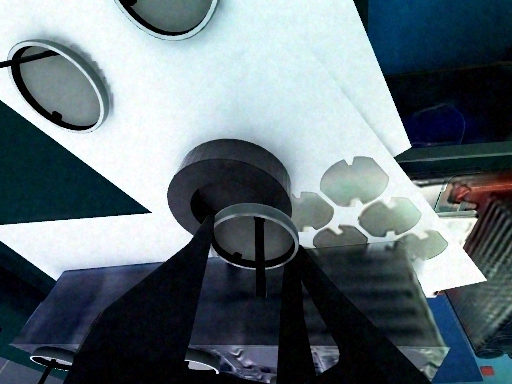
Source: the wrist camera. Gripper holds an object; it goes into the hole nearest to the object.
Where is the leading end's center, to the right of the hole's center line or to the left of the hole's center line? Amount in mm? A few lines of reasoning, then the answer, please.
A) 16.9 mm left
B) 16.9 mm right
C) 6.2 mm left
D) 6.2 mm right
Leading end at (254, 231), hole at (228, 211)
Gap along the axis ≈ 22.0 mm
Pushed straight in, it lands at (257, 203)
Its miss has a component of 26.8 px to the right
Scale that way ≈ 1.59 px/mm
Offset = 26.8 / 1.59 = 16.9 mm
Answer: B
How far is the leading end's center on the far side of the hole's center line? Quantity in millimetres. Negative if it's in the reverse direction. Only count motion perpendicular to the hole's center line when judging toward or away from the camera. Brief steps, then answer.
Leading end at (254, 231), hole at (228, 211)
Gap along the axis ≈ 22.0 mm
Pushed straight in, it lands at (257, 203)
Its miss has a component of 13.1 px nearer to the camera
Scale that way ≈ 1.12 px/mm
Offset = 13.1 / 1.12 = 11.7 mm
Answer: -11.7
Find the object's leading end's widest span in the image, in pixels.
84 px
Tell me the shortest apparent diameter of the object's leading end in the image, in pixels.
54 px
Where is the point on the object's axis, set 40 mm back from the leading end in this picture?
(244, 304)
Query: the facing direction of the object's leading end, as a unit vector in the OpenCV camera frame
[0.10, -0.66, 0.74]
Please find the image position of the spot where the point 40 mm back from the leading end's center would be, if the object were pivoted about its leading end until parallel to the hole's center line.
(244, 304)
